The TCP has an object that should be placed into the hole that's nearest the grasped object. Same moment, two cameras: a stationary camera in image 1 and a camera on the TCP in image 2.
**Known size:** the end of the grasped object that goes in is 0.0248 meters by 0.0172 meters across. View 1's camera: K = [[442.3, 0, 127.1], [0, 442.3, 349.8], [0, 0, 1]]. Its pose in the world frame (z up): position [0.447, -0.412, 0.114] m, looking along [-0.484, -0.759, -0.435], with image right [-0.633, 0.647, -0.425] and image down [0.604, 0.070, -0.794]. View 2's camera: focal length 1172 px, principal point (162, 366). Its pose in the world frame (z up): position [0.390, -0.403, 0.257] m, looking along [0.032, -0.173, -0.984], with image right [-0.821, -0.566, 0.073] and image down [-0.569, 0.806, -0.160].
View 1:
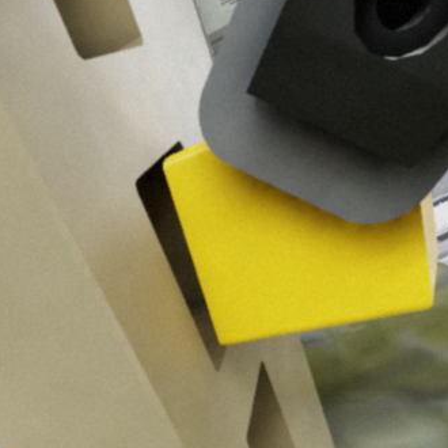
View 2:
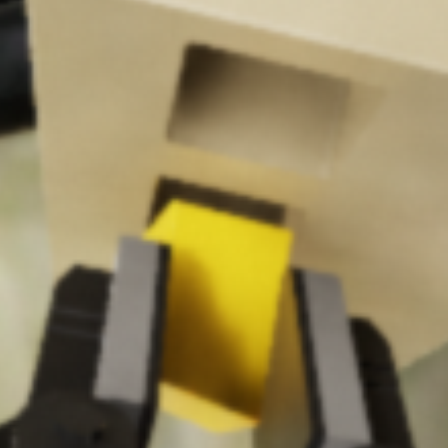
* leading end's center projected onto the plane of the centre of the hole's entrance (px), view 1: (193, 247)
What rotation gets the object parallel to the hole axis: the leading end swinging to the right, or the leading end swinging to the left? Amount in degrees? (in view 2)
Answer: 1° right
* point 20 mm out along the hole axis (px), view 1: (350, 209)
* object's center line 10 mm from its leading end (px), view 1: (283, 221)
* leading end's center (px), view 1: (209, 242)
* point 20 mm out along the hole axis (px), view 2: (192, 354)
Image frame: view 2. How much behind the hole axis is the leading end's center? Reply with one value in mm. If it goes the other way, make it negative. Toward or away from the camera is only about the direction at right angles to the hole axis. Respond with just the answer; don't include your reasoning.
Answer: -2
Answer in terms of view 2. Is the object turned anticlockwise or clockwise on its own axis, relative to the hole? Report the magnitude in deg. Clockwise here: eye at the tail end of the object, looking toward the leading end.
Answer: 8° clockwise
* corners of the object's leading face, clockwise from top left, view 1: (160, 159), (198, 144), (243, 300), (221, 348)
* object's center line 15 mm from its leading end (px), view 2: (193, 334)
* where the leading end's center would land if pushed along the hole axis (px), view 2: (217, 218)
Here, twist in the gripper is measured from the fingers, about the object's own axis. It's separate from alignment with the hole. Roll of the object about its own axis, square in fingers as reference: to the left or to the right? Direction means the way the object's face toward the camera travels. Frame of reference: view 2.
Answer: right
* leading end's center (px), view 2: (213, 234)
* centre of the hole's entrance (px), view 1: (198, 254)
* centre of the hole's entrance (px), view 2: (220, 222)
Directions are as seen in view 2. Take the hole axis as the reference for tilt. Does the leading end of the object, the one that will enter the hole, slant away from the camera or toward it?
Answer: toward
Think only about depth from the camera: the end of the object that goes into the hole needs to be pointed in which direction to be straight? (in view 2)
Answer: Away from the camera
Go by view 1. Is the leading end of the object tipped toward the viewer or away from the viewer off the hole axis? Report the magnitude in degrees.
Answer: 1° toward
